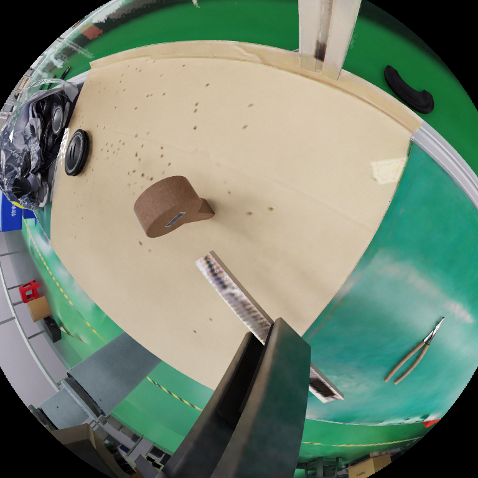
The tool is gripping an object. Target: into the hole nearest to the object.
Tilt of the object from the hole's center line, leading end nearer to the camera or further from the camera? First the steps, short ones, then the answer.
If it were straight, the object would be seen about 86° from end-on
It's seen about 82° from end-on
Its rear end leans 86 - 82 = 4° nearer to the camera, so its leading end points further from the camera
Final answer: further
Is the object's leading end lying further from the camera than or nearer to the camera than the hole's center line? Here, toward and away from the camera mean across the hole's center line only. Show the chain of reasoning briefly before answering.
Leading end at (202, 255), hole at (174, 219)
Gap along the axis ≈ 30.4 mm
Pushed straight in, it lands at (174, 210)
Its miss has a component of 8.2 px nearer to the camera
Scale that way ≈ 0.53 px/mm
Offset = 8.2 / 0.53 = 15.5 mm
Final answer: nearer
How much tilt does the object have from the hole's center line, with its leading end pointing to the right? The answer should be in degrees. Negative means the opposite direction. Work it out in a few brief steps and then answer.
Leading end at (202, 255)
50 mm back along its center line: (259, 324)
If it were straight, that would be at (253, 326)
The difference has a component of 6.3 px to the right
At about 1.77 px/mm, that's 6.3 / 1.77 = 3.6 mm
Its rear end leans asin(3.6 / 50) = 4° that way, so its leading end points to the left
Final answer: -4
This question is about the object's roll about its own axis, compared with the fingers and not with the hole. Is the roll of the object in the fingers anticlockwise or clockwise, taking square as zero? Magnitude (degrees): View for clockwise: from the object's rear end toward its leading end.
clockwise, 6°
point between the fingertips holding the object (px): (278, 341)
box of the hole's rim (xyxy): [165, 213, 184, 226]
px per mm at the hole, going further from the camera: 0.5
